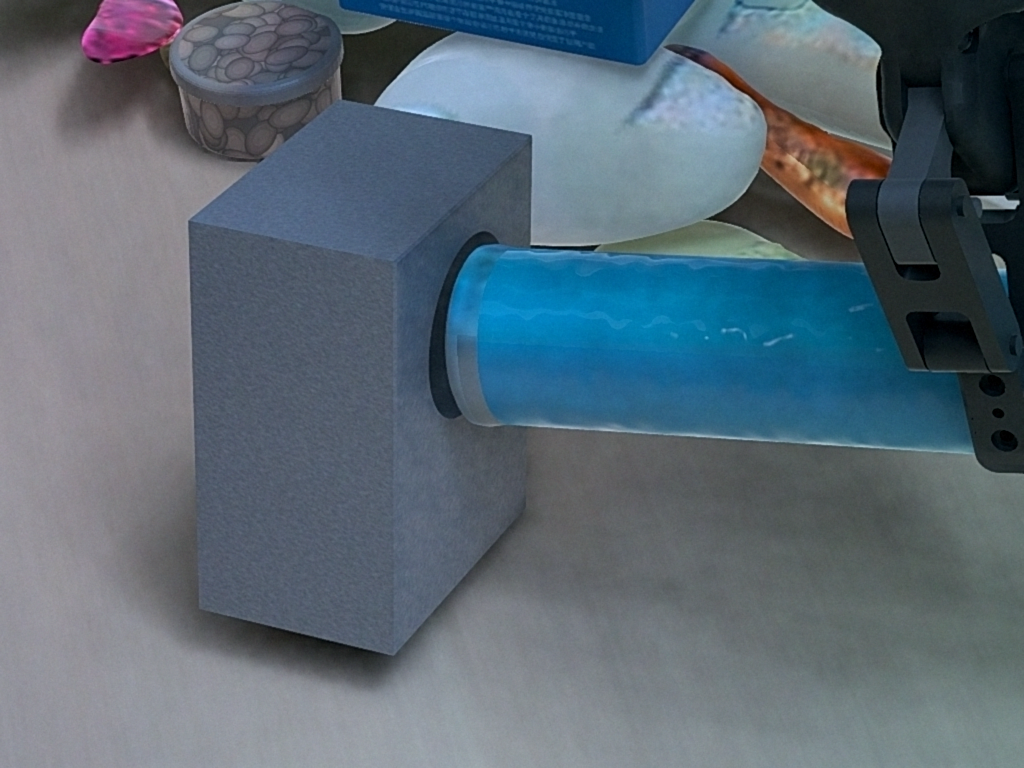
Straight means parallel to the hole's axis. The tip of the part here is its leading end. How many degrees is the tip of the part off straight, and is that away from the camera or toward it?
3°, away from the camera

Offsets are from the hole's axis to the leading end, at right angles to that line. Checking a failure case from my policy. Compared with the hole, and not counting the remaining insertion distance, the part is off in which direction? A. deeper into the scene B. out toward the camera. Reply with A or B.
A

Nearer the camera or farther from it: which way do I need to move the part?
Nearer the camera.

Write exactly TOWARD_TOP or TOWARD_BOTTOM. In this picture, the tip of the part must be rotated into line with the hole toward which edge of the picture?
TOWARD_TOP

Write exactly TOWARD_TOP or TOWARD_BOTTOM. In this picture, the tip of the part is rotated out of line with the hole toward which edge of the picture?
TOWARD_BOTTOM

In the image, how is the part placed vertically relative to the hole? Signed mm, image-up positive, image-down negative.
-2 mm

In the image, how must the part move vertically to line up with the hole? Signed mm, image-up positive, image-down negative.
+2 mm

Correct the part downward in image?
No
